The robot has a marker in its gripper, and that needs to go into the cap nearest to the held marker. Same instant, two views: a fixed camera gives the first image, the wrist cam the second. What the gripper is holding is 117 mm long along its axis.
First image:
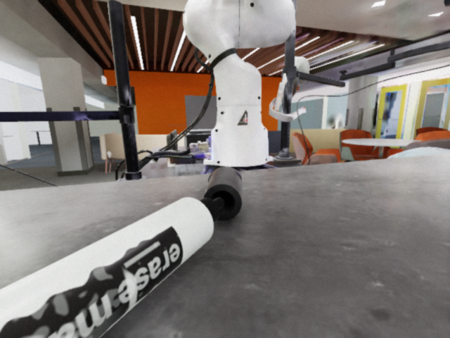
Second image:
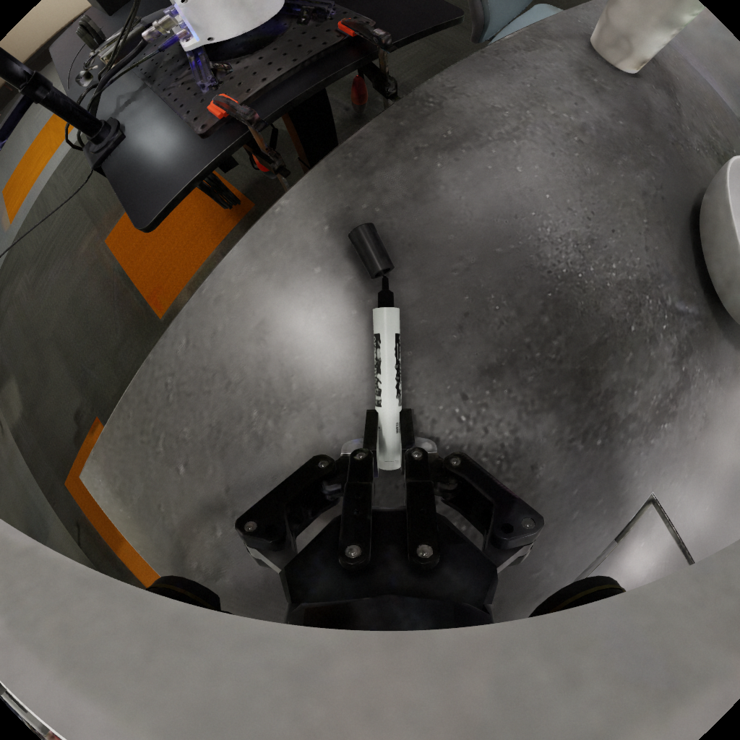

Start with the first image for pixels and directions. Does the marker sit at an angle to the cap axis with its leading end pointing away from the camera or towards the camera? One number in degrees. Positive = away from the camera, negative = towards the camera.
-4
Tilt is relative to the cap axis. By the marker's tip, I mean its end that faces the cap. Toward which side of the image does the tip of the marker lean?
Right
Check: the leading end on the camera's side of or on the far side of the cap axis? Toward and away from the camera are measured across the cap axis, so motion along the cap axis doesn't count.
camera's side
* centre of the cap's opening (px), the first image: (222, 202)
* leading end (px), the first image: (222, 200)
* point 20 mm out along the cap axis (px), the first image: (218, 224)
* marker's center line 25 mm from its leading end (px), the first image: (184, 226)
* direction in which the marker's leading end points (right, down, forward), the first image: [0.46, -0.20, 0.87]
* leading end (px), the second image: (385, 275)
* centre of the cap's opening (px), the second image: (382, 272)
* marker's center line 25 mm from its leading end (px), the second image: (386, 315)
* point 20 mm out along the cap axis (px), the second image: (397, 301)
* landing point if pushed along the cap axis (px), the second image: (383, 271)
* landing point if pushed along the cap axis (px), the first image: (222, 198)
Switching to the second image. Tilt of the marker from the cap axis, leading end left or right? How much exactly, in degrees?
24 degrees right
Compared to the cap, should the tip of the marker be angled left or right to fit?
Left.
